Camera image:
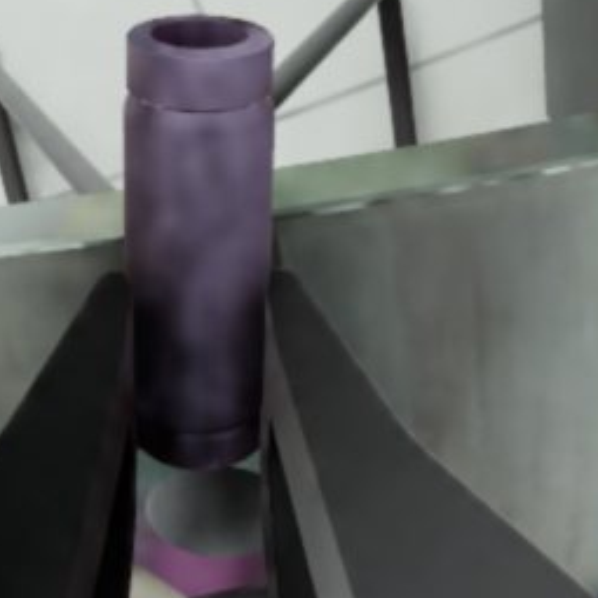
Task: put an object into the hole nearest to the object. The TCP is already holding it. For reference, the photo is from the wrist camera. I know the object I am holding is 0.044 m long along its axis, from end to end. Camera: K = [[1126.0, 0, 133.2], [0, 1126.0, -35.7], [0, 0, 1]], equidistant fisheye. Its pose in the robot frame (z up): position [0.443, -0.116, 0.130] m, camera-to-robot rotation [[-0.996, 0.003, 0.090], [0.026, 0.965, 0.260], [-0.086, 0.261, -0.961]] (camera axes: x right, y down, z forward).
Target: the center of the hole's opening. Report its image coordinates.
(218, 508)
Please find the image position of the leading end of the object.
(198, 434)
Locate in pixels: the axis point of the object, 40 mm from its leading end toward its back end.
(200, 75)
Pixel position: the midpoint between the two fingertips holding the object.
(198, 314)
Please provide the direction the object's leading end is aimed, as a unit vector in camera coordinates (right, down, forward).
[0.02, 0.97, 0.25]
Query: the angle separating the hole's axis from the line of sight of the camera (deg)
47°
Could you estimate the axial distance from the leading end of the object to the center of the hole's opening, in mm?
6 mm
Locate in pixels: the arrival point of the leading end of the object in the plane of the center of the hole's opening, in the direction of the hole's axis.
(197, 477)
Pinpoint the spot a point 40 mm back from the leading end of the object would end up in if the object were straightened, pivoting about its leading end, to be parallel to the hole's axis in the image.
(202, 77)
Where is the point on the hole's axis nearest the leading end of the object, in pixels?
(220, 464)
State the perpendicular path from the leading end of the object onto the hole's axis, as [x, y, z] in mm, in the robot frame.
[-2.4, 0.0, 4.9]
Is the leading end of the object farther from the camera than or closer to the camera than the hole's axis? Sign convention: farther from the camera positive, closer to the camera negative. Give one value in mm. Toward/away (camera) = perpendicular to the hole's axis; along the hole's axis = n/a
+5
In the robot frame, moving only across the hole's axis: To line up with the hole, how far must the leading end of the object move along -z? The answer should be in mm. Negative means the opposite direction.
-5
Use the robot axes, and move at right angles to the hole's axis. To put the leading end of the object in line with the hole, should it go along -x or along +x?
-x
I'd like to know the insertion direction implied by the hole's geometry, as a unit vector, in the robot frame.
[0.01, 1.00, 0.00]
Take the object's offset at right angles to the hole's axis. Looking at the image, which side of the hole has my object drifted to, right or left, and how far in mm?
Left, 2 mm
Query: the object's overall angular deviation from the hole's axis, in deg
1°
